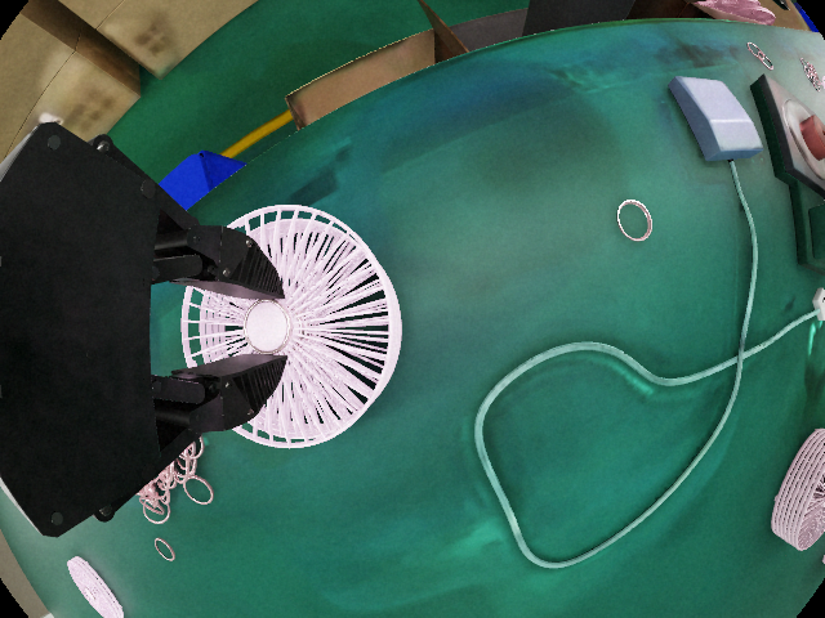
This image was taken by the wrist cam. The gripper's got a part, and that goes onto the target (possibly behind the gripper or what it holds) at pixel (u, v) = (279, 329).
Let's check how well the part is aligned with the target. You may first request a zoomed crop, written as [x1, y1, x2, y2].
[100, 190, 460, 550]
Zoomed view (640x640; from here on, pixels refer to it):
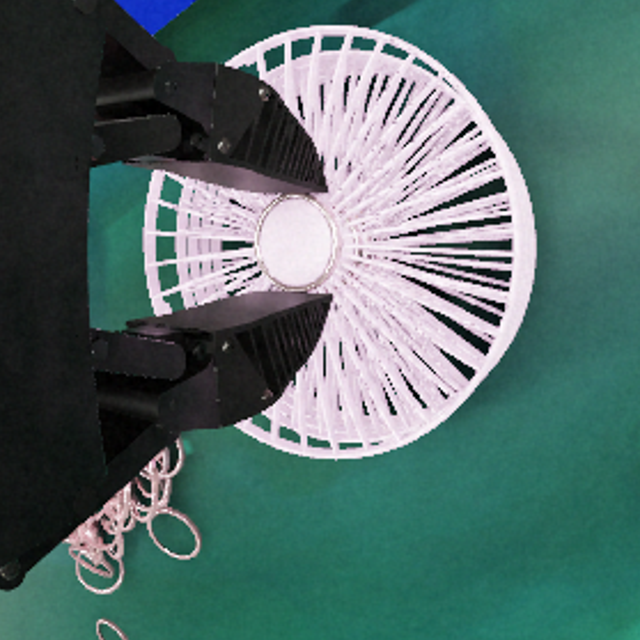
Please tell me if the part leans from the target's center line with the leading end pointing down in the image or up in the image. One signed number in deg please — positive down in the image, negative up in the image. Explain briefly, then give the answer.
Leading end at (311, 242)
10 mm back along its center line: (296, 242)
If it were straight, that would be at (296, 243)
The difference has a component of 0.3 px up in the image
At about 3.22 px/mm, that's 0.3 / 3.22 = 0.1 mm
Its back end leans asin(0.1 / 10) = 1° that way, so its leading end points down in the image
=> 1
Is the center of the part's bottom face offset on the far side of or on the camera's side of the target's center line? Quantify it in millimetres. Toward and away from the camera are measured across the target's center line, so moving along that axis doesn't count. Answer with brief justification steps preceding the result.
Leading end at (311, 242), target at (318, 248)
Gap along the axis ≈ 9.2 mm
Pushed straight on, it lands at (324, 242)
Its miss has a component of 6.5 px towards the camera
Scale that way ≈ 2.53 px/mm
Offset = 6.5 / 2.53 = 2.6 mm
=> 2.6 mm to the camera's side
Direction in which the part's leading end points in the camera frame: [0.10, 0.04, 0.99]
